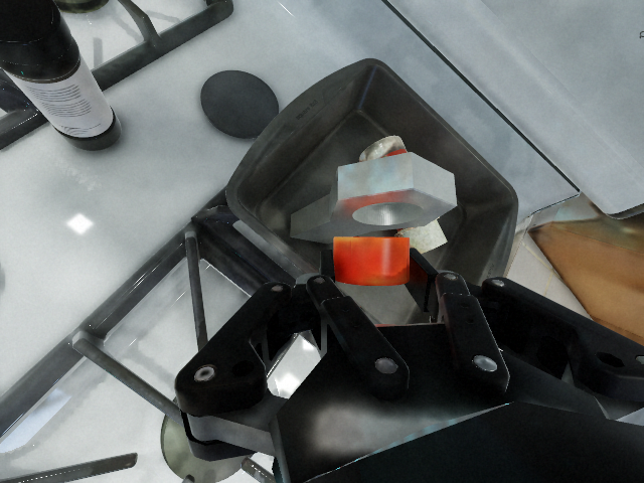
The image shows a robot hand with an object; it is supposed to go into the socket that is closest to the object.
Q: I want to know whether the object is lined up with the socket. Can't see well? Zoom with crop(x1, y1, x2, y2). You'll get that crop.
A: crop(270, 150, 470, 350)
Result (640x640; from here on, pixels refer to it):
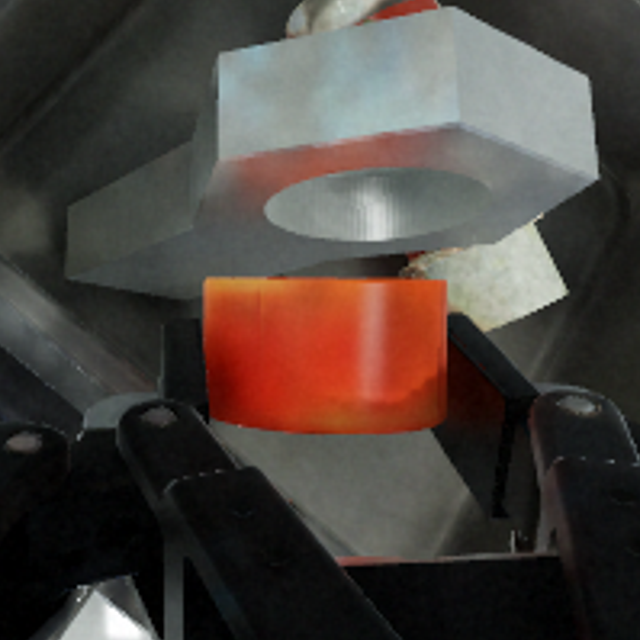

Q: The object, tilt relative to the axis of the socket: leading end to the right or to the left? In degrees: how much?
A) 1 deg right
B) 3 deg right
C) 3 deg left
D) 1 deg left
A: B

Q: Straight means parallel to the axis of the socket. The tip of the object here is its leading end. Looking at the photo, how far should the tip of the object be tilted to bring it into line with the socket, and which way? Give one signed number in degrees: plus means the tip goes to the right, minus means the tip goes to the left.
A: -3°

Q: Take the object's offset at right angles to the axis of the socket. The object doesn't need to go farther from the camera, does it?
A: Yes, it does.

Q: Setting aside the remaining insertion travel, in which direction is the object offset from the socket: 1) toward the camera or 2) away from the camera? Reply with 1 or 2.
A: 1

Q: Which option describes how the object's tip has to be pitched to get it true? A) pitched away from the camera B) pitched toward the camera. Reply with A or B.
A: A

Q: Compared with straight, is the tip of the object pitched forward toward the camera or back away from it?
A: The tip is pitched forward toward the camera.

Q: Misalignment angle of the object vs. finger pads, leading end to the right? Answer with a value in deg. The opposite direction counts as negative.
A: 1

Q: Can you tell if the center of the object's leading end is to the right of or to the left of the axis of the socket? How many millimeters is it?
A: 10.1 mm left

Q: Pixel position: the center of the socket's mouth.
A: (375, 208)

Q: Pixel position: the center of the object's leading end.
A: (323, 278)

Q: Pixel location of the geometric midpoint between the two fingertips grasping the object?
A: (309, 358)

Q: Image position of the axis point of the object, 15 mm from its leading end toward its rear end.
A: (322, 361)

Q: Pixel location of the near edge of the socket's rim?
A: (377, 167)

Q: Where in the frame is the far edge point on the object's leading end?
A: (327, 278)

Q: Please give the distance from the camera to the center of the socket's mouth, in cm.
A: 18.2 cm

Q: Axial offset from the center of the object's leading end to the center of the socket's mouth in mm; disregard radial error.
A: 18.1 mm

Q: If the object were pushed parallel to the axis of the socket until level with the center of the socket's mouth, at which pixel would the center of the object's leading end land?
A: (321, 183)
